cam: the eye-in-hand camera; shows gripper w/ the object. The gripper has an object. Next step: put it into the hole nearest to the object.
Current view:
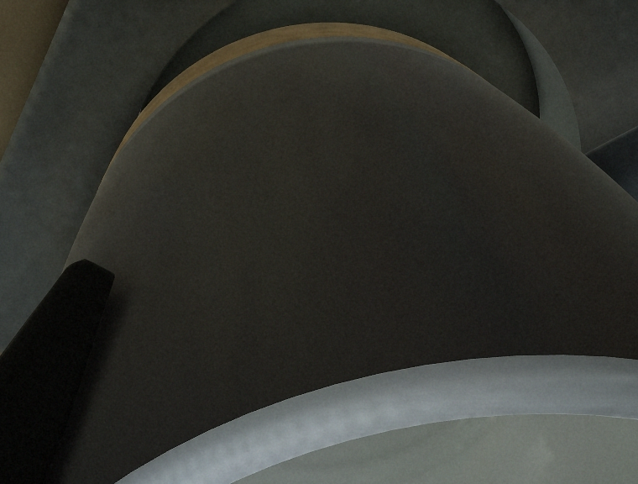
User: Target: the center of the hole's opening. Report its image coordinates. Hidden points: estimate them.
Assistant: (350, 198)

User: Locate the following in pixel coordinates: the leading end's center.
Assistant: (315, 241)

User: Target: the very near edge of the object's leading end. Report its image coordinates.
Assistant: (268, 25)

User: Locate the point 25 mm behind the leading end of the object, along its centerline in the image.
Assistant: (331, 314)

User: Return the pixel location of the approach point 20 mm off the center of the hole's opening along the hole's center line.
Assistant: (364, 250)

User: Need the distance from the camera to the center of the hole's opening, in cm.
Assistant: 16.9 cm

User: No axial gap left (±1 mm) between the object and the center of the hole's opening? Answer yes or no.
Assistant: no

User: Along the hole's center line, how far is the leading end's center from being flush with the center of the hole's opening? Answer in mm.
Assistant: 6 mm

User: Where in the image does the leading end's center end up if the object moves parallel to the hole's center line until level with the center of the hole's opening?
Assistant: (313, 225)

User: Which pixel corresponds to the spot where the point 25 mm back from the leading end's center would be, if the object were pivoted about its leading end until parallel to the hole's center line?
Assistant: (327, 316)

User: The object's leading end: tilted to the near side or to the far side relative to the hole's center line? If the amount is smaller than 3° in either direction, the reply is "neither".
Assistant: neither

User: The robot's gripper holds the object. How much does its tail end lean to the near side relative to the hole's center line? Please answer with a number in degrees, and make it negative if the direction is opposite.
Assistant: 0

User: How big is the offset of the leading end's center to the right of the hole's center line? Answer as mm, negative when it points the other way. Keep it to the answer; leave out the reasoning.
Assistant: -7

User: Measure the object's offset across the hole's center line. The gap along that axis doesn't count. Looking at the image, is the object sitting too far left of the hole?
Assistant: Yes

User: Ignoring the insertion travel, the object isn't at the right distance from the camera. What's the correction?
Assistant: Bring it closer to the camera.

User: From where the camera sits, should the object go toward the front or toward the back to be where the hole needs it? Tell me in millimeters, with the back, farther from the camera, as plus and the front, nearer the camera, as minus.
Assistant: -4 mm

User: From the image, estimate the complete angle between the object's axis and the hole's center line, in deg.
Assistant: 1
